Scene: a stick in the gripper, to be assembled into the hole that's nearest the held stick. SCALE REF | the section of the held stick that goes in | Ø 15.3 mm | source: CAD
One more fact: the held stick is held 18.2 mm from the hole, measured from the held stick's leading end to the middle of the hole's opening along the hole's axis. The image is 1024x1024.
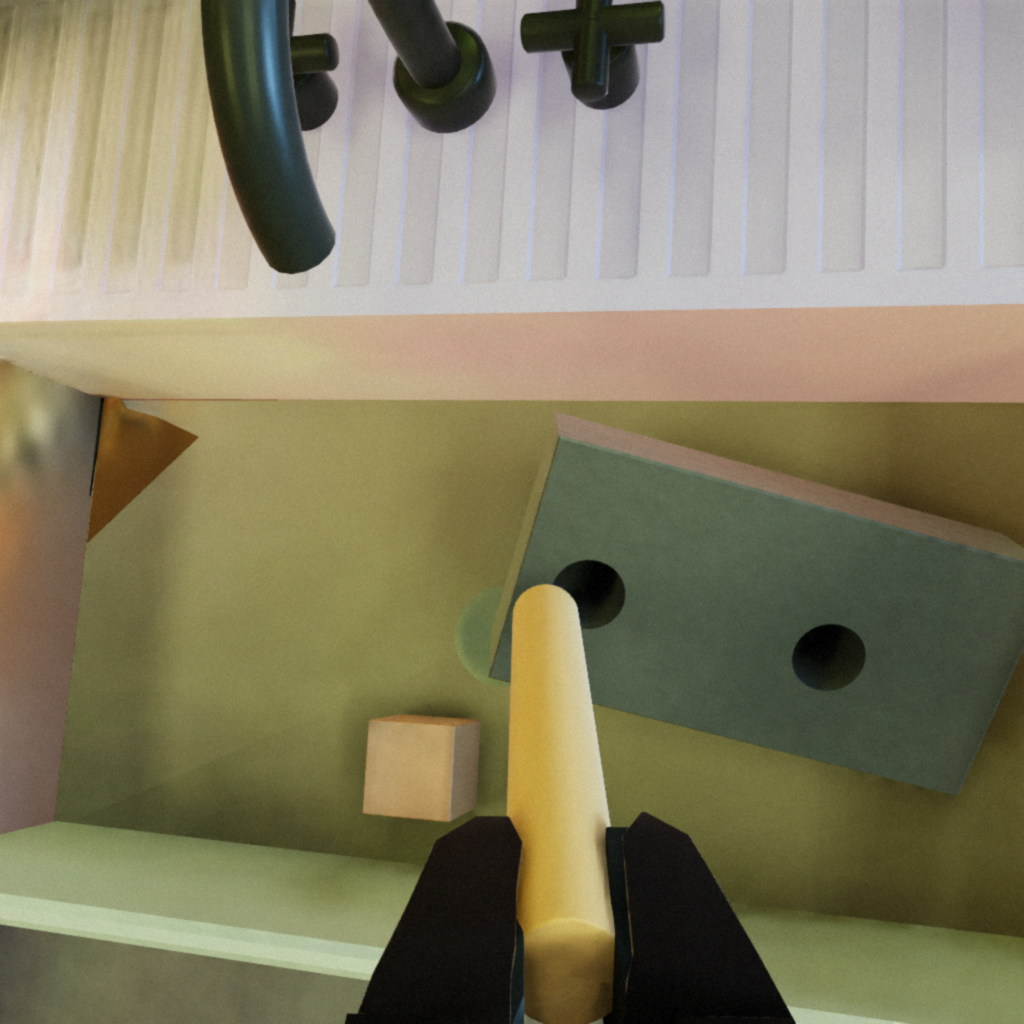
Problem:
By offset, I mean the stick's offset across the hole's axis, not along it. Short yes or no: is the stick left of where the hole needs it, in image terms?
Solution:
Yes

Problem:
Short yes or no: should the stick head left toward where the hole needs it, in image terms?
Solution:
No

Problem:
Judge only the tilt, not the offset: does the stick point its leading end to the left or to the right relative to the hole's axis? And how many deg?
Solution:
1° left

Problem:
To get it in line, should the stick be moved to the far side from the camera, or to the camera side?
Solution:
To the far side from the camera, 3 mm.

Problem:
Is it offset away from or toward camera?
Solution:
Toward

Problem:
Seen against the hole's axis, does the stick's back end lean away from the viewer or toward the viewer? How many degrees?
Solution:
1° toward

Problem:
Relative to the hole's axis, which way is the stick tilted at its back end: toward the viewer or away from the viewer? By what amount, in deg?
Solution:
1° toward
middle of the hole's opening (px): (588, 594)
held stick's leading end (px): (545, 614)
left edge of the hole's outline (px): (551, 599)
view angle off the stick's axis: 21°
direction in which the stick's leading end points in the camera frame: [0.00, -0.26, 0.97]
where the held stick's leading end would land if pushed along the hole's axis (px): (543, 586)
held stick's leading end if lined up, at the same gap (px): (593, 623)
